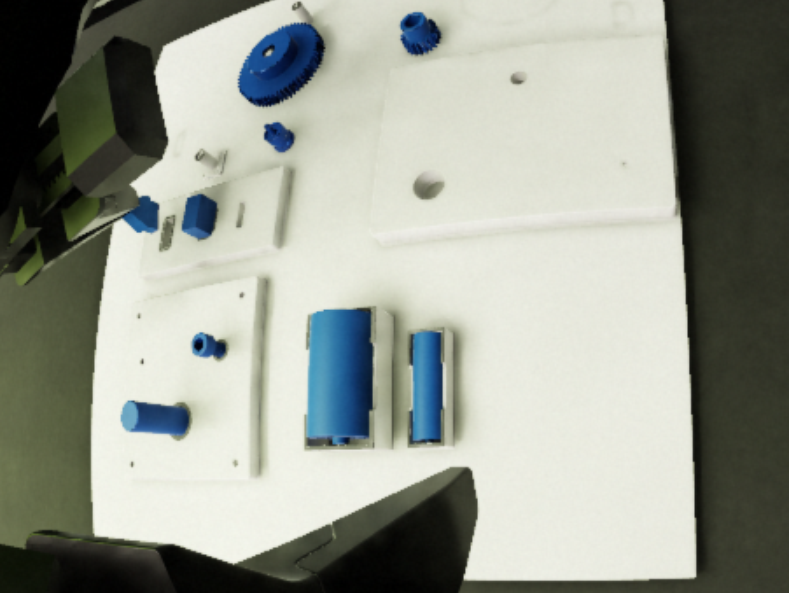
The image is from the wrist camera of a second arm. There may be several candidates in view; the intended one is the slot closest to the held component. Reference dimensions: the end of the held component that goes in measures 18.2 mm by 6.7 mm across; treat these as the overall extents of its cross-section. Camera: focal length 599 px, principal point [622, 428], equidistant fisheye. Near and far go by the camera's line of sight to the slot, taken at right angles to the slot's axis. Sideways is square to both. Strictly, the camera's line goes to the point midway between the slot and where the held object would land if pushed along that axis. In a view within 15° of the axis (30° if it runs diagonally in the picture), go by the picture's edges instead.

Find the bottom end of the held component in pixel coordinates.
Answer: [155, 218]
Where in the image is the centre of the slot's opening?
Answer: [167, 233]
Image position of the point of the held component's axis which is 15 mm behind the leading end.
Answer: [138, 212]
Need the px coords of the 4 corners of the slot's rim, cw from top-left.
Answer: [165, 220], [173, 217], [168, 246], [160, 248]
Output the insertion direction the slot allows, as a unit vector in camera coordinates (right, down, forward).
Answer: [0.06, 0.06, 1.00]
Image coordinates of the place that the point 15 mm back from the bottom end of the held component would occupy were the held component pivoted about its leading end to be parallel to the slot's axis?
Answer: [139, 210]
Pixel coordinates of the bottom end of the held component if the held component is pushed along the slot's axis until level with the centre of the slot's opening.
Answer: [170, 226]
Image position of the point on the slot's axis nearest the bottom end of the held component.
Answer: [152, 226]
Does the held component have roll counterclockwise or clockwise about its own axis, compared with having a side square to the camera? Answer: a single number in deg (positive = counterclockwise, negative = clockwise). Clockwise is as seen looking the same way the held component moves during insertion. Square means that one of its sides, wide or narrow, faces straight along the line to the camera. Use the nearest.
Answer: 34
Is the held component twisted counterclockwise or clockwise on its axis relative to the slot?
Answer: Counterclockwise
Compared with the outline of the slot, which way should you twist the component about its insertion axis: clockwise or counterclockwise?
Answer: Twist it clockwise.
